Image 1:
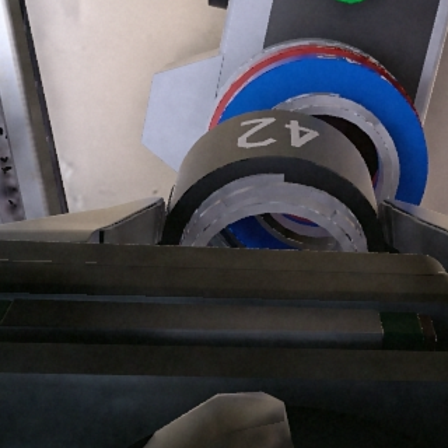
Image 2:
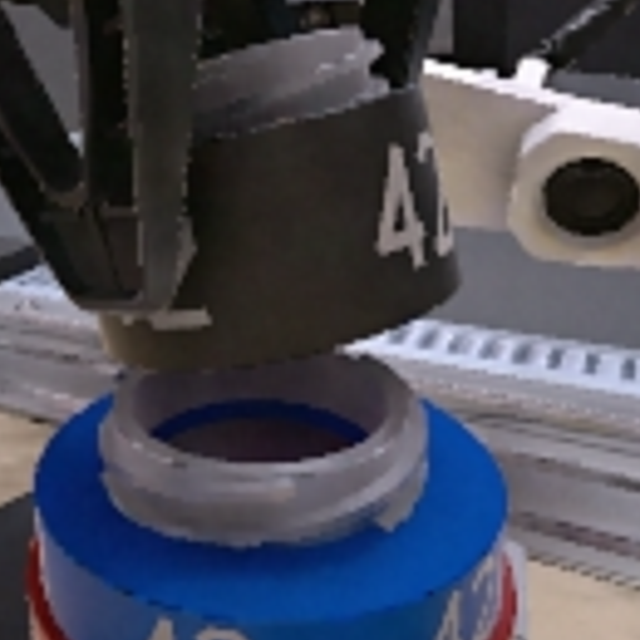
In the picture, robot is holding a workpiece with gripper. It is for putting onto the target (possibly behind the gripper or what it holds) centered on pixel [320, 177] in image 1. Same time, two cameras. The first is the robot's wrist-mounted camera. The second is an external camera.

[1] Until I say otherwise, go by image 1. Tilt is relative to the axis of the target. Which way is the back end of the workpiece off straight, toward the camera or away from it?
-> Away from the camera, by 12.8°.
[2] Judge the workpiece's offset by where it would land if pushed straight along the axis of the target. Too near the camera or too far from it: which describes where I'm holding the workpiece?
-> Too far from it.
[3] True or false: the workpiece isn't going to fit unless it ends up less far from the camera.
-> True
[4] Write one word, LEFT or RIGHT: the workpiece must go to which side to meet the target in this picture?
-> RIGHT
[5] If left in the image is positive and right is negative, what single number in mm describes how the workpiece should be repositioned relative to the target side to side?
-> -12.3 mm
